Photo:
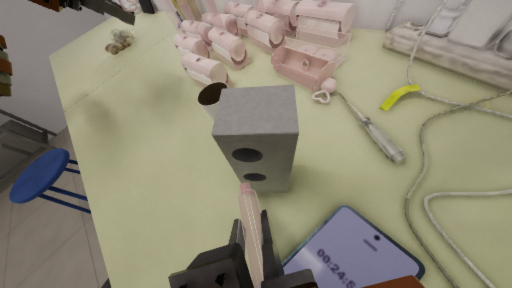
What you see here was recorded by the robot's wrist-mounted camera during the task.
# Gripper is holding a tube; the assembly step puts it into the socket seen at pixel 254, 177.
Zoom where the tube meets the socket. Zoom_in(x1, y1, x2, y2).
zoom_in(190, 150, 300, 260)
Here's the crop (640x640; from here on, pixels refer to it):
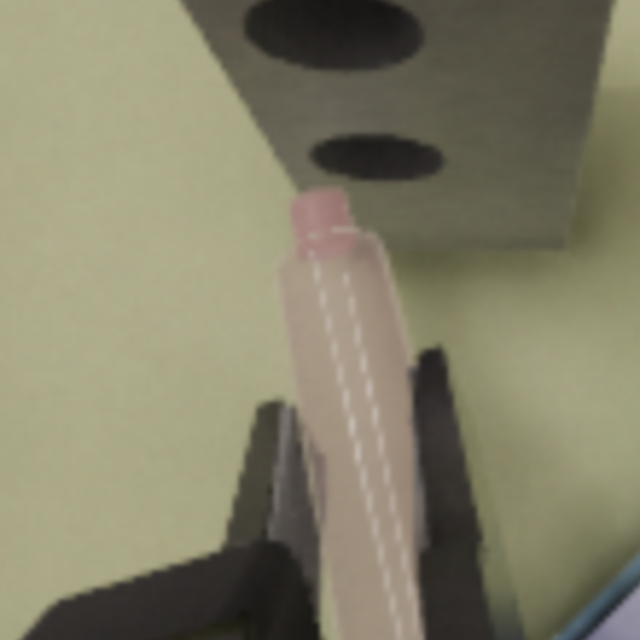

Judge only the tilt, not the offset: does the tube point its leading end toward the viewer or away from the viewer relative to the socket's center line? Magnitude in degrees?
4° away

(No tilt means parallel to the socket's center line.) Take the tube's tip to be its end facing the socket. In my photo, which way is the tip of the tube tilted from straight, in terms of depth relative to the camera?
Away from the camera

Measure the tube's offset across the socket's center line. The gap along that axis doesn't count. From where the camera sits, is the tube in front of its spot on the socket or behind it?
behind

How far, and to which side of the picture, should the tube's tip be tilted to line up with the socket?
17° to the right

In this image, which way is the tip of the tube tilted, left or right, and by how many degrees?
Left, 17 degrees

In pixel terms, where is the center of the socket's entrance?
[377, 159]

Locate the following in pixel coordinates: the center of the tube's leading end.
[316, 200]

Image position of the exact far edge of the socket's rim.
[374, 181]

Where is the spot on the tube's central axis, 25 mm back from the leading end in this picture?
[346, 340]

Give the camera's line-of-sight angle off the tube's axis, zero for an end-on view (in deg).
70

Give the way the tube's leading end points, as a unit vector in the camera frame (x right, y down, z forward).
[-0.24, -0.80, 0.54]

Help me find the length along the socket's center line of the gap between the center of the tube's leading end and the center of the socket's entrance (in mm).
3.8

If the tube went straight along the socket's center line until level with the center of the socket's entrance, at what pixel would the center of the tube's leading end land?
[318, 179]
